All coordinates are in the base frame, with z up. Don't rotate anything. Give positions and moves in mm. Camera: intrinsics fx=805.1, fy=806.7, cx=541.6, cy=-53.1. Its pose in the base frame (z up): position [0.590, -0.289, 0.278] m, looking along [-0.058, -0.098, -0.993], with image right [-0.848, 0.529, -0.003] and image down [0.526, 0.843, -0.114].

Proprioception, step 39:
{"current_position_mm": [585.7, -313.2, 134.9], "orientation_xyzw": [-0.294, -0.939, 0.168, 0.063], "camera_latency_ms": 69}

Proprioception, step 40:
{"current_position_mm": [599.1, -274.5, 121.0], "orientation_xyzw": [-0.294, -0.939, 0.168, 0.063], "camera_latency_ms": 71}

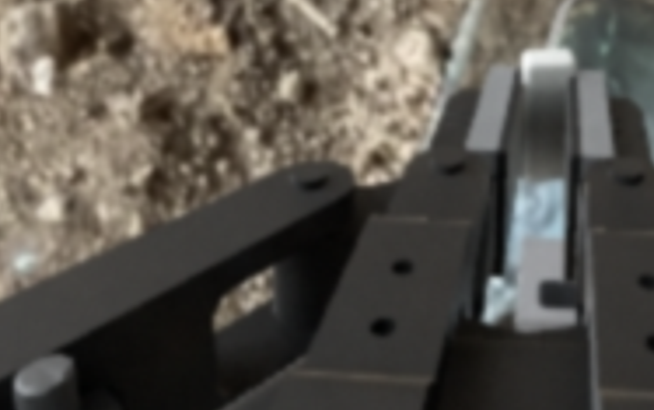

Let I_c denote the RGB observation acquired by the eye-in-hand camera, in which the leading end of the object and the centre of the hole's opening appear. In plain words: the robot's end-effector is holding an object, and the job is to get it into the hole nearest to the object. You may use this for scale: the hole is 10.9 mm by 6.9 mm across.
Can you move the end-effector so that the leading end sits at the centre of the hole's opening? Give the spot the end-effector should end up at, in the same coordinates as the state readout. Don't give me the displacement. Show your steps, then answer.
Now at [599.1, -274.5, 121.0]
Move by [9.6, 24.2, -7.4]
x: 599.1 + 9.6 = 608.7
y: -274.5 + 24.2 = -250.3
z: 121.0 - 7.4 = 113.6
Answer: [608.7, -250.3, 113.6]

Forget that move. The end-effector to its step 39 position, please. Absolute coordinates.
[585.7, -313.2, 134.9]

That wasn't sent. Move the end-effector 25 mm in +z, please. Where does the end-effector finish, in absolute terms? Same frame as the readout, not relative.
[599.1, -274.5, 146.0]
